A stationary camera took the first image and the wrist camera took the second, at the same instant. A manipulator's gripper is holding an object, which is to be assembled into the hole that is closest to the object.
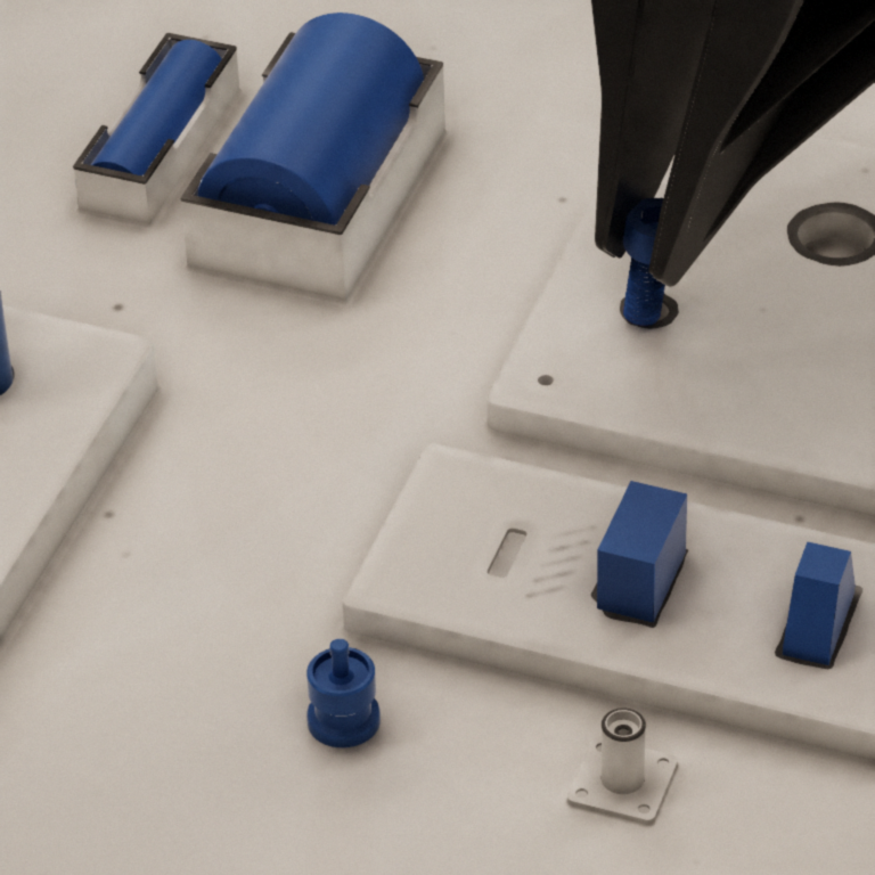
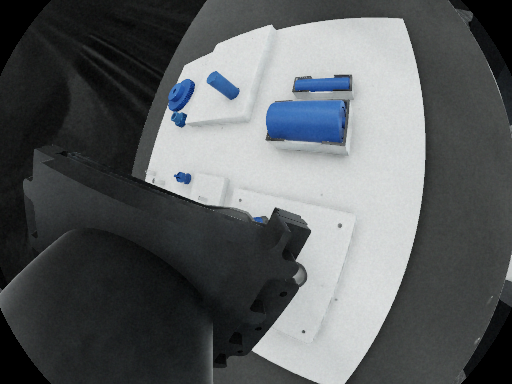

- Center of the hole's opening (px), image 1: [649, 309]
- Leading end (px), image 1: [641, 315]
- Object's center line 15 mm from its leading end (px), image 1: [649, 264]
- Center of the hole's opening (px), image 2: [262, 223]
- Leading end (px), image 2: [258, 221]
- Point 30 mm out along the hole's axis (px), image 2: [241, 222]
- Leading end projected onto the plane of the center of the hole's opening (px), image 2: [259, 221]
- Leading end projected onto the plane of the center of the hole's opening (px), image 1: [641, 318]
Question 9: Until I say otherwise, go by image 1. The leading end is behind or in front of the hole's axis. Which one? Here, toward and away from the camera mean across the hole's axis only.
In front
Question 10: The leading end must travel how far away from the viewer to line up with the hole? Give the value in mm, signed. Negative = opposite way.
3.3
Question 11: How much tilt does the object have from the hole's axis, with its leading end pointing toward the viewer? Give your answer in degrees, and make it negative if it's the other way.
-3
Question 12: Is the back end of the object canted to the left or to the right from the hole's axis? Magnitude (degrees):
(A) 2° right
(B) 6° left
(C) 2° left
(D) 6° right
D
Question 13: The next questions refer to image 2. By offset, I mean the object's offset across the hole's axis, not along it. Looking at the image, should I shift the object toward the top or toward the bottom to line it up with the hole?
Shift it toward the bottom of the image.
